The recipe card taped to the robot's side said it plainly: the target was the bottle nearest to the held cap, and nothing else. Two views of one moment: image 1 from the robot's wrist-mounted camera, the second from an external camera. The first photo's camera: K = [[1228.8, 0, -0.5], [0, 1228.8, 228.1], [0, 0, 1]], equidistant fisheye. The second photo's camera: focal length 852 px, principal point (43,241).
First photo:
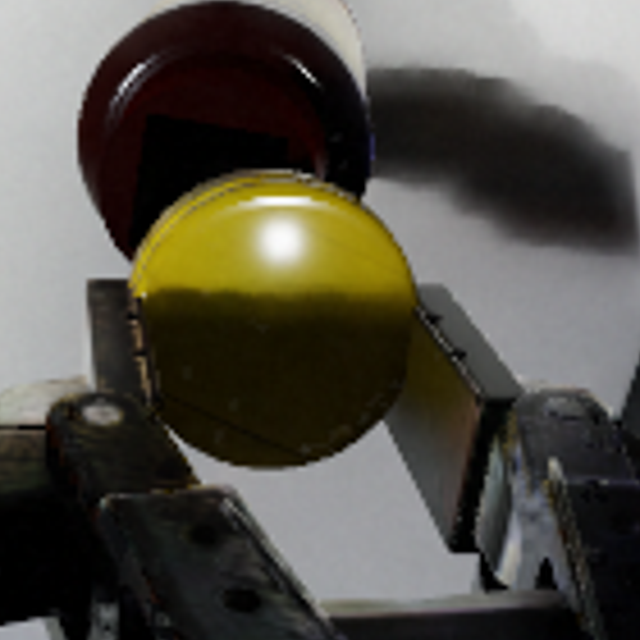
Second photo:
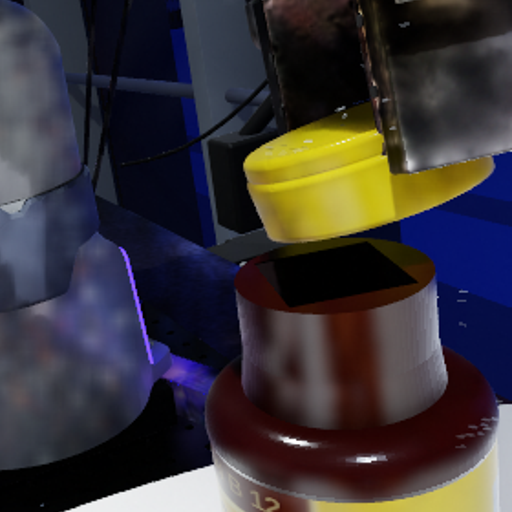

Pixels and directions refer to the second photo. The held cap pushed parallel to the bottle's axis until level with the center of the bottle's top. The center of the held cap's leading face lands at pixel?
(378,237)

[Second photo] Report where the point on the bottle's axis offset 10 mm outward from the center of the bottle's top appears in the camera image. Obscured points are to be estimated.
(325,217)

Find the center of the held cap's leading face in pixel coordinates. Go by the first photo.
(263,306)

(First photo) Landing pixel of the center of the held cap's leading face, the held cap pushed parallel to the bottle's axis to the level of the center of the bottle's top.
(266,287)

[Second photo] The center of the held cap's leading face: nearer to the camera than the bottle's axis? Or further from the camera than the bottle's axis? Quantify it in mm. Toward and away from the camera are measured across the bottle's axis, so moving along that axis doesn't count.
further, 14.8 mm

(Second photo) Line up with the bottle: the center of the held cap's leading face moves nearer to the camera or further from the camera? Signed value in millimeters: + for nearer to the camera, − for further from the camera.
14.8

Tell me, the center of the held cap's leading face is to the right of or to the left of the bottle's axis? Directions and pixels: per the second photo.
right

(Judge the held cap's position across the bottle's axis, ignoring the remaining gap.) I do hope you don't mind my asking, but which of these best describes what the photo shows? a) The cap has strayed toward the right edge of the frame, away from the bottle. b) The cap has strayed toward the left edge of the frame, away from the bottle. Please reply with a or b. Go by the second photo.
a

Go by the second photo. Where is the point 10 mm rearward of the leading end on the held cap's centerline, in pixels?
(357,147)

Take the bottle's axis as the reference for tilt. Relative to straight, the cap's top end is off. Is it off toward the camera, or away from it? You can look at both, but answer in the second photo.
away

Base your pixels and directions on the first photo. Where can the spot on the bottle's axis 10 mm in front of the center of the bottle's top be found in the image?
(199,214)

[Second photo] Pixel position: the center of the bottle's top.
(330,272)

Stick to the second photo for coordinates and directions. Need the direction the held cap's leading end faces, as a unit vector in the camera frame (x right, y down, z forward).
[0.37, 0.92, 0.13]

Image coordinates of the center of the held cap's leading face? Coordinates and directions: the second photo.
(375,199)

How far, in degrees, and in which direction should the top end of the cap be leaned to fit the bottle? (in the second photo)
13° to the right

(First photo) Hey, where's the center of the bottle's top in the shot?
(206,193)

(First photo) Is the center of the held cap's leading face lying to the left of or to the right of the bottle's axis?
right

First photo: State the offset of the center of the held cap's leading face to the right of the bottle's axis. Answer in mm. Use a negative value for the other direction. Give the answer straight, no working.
12.1
